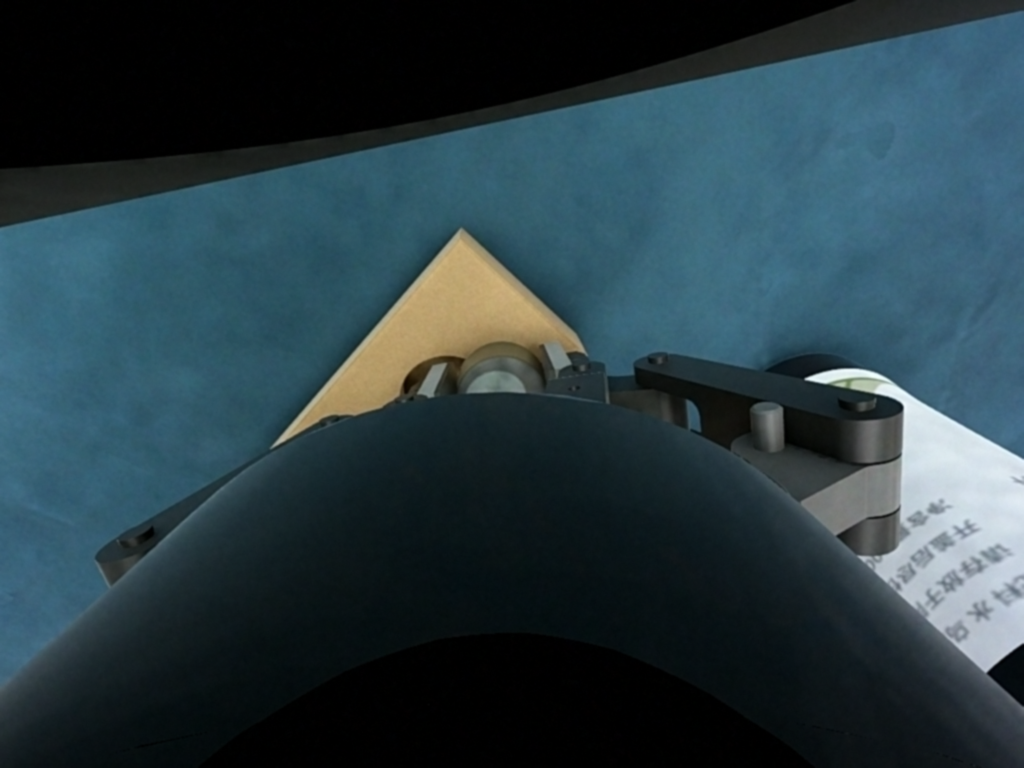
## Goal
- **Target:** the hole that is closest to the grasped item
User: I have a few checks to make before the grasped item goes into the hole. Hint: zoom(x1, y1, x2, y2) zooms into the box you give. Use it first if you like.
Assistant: zoom(350, 180, 720, 550)
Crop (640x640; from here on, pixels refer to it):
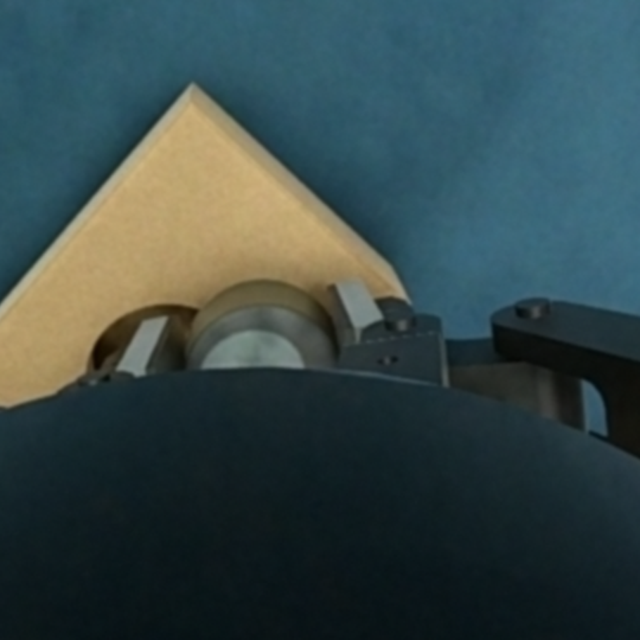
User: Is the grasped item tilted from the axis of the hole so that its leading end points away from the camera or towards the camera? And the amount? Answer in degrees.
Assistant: 8.1° away
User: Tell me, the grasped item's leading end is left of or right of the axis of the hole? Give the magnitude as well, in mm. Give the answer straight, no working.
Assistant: 19 mm right
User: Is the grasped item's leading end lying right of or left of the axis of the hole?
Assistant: Right
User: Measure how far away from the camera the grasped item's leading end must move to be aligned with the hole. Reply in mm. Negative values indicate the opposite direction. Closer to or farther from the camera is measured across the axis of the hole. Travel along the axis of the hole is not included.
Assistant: 9
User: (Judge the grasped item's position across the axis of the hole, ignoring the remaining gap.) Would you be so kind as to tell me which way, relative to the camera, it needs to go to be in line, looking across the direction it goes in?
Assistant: Away from the camera
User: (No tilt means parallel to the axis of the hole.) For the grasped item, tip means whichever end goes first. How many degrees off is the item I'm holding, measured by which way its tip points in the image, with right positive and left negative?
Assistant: 2.3°
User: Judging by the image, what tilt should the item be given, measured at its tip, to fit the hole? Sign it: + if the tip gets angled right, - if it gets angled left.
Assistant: -2.3°
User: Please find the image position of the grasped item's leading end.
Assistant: (263, 354)
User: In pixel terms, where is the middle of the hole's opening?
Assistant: (170, 381)
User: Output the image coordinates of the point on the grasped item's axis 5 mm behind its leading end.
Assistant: (263, 361)
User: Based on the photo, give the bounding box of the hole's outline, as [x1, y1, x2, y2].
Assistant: [85, 303, 254, 453]
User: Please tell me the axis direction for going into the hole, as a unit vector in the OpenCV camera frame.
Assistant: [-0.06, -0.43, 0.90]
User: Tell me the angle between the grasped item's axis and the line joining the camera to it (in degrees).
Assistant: 17.3
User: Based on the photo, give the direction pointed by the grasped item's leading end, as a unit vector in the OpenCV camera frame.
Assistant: [-0.03, -0.30, 0.95]
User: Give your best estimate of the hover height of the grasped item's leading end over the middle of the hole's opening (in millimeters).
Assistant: 5
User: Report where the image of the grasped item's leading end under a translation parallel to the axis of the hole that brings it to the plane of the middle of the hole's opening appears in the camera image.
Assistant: (262, 343)
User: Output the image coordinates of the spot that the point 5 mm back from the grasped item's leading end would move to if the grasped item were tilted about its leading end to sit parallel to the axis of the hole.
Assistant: (264, 365)
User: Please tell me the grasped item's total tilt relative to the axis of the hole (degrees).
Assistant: 8.4
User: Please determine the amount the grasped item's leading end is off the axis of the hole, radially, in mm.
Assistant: 21
